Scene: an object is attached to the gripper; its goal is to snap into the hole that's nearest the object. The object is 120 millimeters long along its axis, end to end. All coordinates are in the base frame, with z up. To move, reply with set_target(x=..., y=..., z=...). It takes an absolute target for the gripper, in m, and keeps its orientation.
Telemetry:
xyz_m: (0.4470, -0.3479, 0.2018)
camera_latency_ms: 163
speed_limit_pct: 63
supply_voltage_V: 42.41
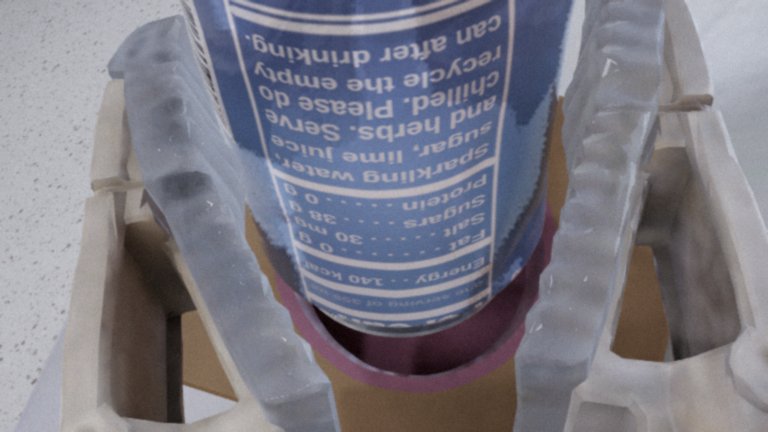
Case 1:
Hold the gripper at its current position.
set_target(x=0.4470, y=-0.3479, z=0.2018)
